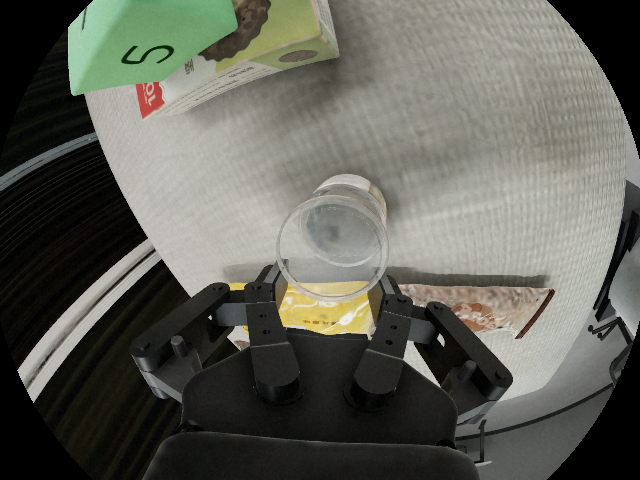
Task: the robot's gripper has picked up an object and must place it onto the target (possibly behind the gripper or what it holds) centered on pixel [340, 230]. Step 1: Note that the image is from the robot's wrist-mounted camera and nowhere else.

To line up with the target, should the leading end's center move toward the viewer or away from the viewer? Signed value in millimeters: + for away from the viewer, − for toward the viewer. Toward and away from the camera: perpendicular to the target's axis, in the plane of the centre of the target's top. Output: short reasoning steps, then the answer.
Leading end at [332, 250], target at [340, 230]
Gap along the axis ≈ 21.8 mm
Pushed straight on, it lands at [340, 231]
Its miss has a component of 1.1 px away from the viewer
Scale that way ≈ 1.33 px/mm
Offset = 1.1 / 1.33 = 0.8 mm
Final answer: -0.8
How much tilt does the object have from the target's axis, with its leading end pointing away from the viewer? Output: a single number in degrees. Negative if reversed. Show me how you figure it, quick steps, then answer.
Leading end at [332, 250]
10 mm back along its center line: [332, 258]
If it were straight, that would be at [328, 261]
The difference has a component of 3.7 px toward the viewer
At about 1.47 px/mm, that's 3.7 / 1.47 = 2.5 mm
Its tail end leans asin(2.5 / 10) = 14° that way, so its leading end points away from the viewer
Final answer: +14
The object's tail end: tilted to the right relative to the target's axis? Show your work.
Leading end at [332, 250]
10 mm back along its center line: [332, 258]
If it were straight, that would be at [328, 261]
The difference has a component of 2.6 px to the right
At about 1.9 px/mm, that's 2.6 / 1.9 = 1.4 mm
Its tail end leans asin(1.4 / 10) = 8° that way, so its leading end points to the left
Final answer: Yes
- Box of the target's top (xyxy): [297, 186, 386, 267]
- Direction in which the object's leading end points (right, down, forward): [0.07, -0.36, 0.93]
